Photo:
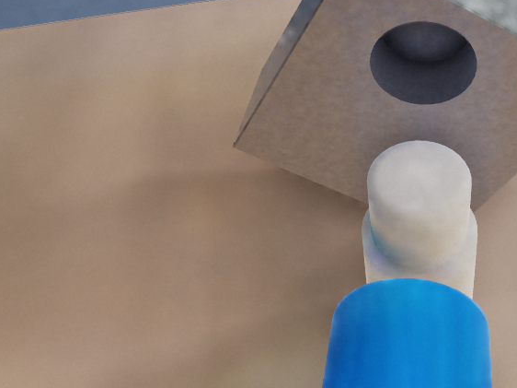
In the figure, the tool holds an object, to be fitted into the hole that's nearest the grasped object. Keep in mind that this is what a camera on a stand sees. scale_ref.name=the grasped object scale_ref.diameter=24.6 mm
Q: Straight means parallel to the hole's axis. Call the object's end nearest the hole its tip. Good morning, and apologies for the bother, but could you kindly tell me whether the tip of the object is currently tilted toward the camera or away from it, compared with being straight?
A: Away
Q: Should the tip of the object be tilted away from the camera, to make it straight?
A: No
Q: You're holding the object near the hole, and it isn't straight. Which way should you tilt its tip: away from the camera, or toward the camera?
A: toward
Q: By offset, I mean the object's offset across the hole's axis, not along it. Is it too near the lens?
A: No
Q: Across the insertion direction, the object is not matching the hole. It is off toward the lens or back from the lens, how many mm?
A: Back from the lens, 1.8 mm.
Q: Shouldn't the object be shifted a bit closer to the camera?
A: Yes
